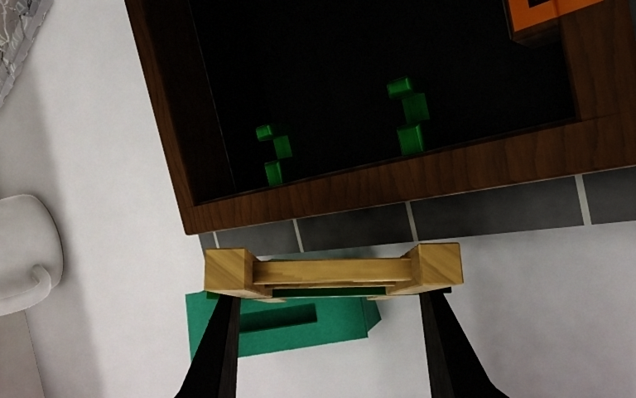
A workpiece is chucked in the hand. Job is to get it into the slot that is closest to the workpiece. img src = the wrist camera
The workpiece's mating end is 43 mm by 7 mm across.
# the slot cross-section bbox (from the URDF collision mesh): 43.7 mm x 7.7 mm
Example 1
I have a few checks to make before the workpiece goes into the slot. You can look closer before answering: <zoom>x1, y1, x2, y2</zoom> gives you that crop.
<zoom>160, 18, 540, 398</zoom>
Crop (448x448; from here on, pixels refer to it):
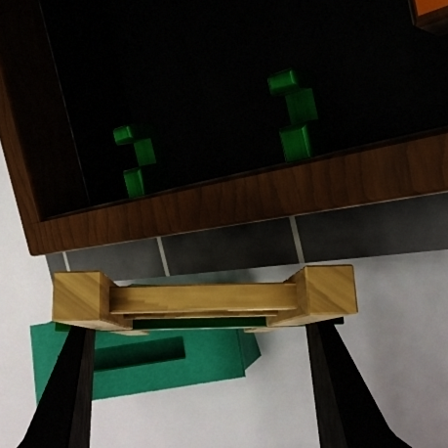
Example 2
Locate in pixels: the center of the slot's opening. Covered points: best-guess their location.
(121, 356)
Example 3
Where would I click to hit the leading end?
(196, 321)
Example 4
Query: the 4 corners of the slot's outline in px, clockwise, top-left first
(57, 354), (182, 335), (185, 358), (59, 377)
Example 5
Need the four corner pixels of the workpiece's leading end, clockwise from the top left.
(126, 312), (265, 308), (266, 331), (126, 335)
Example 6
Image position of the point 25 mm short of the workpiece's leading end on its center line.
(197, 317)
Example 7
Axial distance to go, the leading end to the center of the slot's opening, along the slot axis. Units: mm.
Can't tell exactly from nearly end-on: roughly 5 to 25 mm. A side view would help.
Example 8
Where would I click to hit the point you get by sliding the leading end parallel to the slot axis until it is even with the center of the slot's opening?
(195, 321)
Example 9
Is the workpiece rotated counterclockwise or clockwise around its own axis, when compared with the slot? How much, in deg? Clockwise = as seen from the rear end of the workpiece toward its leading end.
7° clockwise
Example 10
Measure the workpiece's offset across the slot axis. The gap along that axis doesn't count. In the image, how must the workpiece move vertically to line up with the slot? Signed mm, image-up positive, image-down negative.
-11.7 mm
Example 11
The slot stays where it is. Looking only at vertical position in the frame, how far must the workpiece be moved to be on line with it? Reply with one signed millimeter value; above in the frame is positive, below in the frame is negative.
-11.7 mm
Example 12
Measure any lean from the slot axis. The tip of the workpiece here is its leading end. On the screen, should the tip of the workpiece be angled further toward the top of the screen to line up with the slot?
Yes
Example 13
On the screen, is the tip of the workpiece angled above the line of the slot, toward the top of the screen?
No
